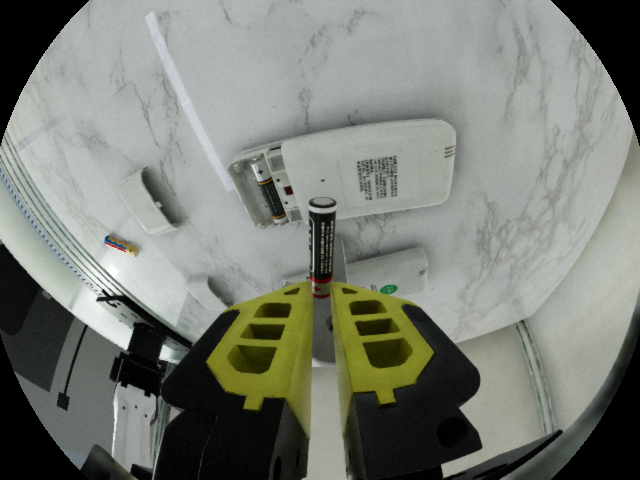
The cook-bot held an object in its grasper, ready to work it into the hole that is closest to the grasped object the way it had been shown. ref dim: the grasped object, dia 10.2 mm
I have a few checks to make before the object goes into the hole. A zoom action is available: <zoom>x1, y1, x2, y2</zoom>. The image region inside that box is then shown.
<zoom>230, 190, 400, 360</zoom>
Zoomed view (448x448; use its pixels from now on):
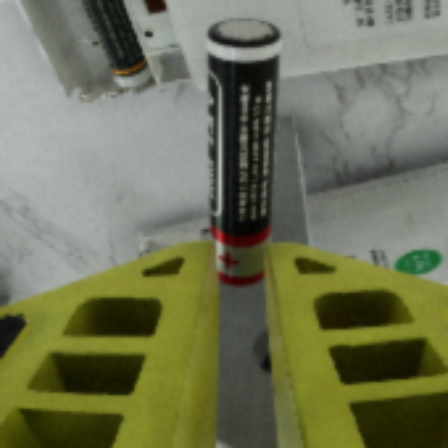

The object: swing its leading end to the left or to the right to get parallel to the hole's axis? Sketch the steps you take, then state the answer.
Leading end at [239, 272]
30 mm back along its center line: [242, 122]
If it were straight, that would be at [194, 159]
The difference has a component of 59.3 px to the right
At about 7.02 px/mm, that's 59.3 / 7.02 = 8.4 mm
Its tail end leans asin(8.4 / 30) = 16° that way, so its leading end points to the left
So: Right

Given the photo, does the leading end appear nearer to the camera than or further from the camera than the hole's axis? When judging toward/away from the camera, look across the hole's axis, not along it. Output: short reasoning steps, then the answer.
Leading end at [239, 272], hole at [278, 349]
Gap along the axis ≈ 28.2 mm
Pushed straight in, it lands at [267, 339]
Its miss has a component of 13.1 px further from the camera
Scale that way ≈ 4.17 px/mm
Offset = 13.1 / 4.17 = 3.1 mm
So: Further

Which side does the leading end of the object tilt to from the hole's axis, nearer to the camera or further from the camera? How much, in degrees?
Nearer, 11 deg

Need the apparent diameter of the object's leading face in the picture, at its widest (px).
57 px

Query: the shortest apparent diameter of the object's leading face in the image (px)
39 px

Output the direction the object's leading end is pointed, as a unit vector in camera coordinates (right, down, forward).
[-0.01, 0.87, 0.50]

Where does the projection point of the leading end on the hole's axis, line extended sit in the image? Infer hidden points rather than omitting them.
[253, 283]

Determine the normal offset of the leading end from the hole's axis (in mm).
3.5 mm
